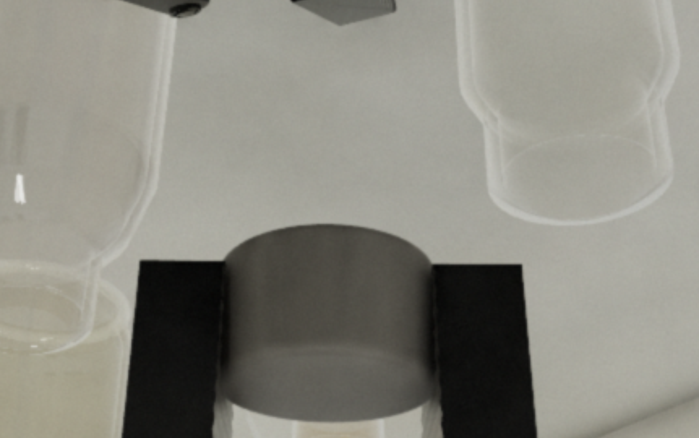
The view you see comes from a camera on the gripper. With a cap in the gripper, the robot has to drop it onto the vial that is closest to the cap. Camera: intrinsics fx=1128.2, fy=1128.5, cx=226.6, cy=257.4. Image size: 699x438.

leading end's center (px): (326, 270)
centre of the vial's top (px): (581, 194)
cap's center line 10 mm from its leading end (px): (324, 368)
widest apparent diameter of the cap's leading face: 214 px
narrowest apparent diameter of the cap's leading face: 91 px
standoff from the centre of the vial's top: 4.7 mm
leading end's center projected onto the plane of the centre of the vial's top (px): (326, 227)
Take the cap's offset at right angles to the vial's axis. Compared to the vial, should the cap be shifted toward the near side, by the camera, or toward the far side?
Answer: Toward the near side, 3.4 mm.
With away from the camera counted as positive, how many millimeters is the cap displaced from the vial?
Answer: 3.4 mm
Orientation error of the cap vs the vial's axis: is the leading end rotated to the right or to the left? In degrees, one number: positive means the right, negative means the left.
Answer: 0
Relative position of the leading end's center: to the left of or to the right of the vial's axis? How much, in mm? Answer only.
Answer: left, 23.6 mm
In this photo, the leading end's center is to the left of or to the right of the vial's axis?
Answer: left
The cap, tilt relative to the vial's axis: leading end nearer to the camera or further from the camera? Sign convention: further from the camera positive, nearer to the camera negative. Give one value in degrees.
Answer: -3
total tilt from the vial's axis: 3°
